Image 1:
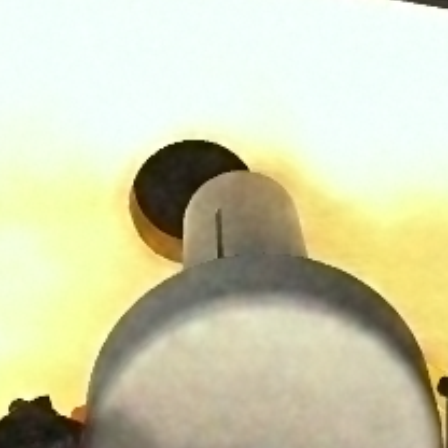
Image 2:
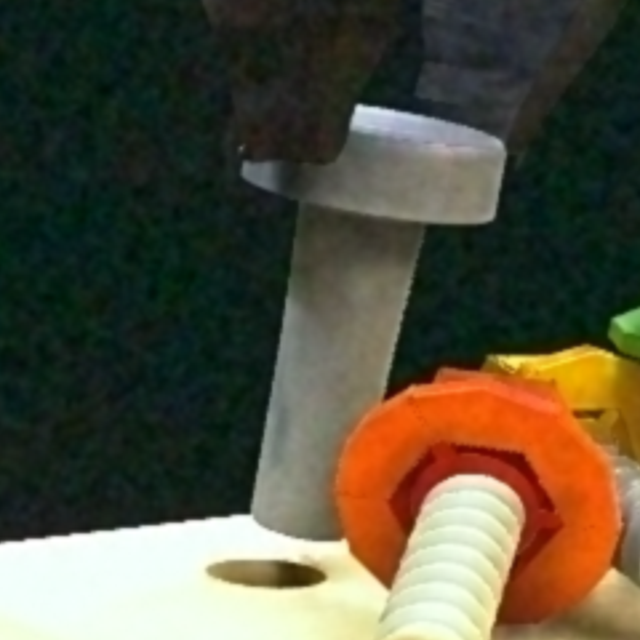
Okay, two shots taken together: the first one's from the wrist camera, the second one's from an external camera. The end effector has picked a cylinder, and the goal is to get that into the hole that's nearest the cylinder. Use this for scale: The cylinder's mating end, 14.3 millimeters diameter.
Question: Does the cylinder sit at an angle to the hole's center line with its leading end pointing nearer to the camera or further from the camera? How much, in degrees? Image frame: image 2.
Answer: Further, 5°
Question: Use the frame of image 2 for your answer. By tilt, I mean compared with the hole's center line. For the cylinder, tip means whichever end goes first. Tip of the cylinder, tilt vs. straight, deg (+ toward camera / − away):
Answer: -5°
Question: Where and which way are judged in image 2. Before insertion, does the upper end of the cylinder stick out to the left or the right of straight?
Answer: right
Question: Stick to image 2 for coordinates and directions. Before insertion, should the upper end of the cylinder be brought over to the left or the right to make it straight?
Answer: left
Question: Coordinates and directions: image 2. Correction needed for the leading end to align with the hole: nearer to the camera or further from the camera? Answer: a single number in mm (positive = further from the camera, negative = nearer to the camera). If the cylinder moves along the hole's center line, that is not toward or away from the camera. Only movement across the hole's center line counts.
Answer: -3.9
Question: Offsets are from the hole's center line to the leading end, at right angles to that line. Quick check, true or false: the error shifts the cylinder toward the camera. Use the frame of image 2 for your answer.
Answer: False
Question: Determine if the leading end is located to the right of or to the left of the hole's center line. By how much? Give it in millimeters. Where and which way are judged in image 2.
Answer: Right, 4.3 mm
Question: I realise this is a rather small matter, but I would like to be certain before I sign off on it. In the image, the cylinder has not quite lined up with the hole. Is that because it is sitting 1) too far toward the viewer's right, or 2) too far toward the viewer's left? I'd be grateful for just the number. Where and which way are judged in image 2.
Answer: 1
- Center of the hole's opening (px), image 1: (194,202)
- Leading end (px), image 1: (241,223)
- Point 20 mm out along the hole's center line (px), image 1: (194,245)
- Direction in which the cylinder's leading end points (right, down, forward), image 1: [-0.03, -0.30, 0.95]
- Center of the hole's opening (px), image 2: (265,573)
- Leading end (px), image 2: (301,524)
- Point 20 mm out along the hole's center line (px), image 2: (275,426)
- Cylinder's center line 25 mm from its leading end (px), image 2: (336,346)
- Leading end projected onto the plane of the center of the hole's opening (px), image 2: (298,568)
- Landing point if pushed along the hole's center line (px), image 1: (239,211)
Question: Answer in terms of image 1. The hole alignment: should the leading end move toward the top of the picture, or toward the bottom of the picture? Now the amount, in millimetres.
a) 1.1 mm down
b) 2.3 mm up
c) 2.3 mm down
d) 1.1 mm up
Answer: d
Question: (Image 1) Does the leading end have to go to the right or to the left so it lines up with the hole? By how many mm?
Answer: Left, 5.7 mm
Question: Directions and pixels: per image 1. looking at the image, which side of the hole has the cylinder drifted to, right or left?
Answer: right
